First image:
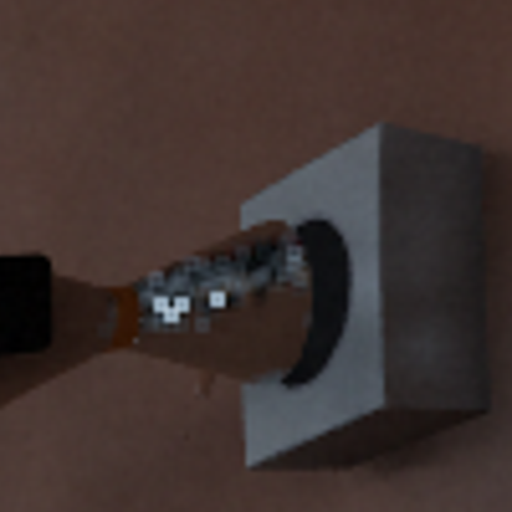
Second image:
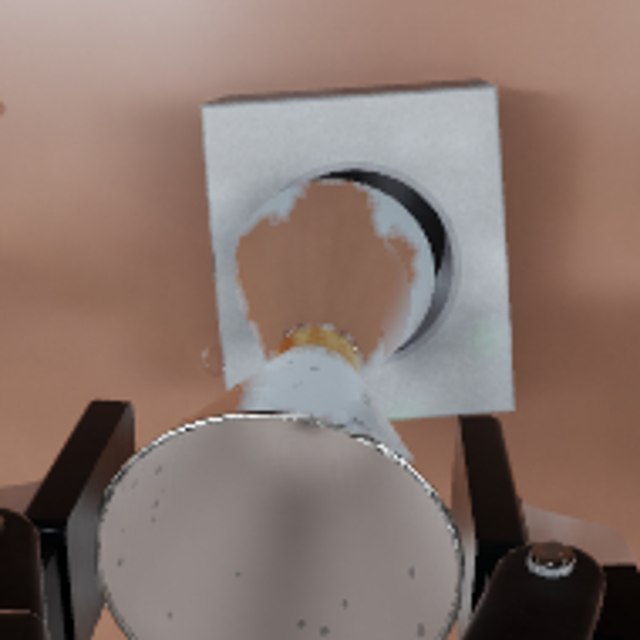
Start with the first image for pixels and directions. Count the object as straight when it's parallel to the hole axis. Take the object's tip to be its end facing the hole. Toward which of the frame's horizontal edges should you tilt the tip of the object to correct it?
Toward the bottom edge
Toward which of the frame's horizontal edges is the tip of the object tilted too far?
Toward the top edge
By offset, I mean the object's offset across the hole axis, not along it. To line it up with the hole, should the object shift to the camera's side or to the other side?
the camera's side
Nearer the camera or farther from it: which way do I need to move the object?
Nearer the camera.
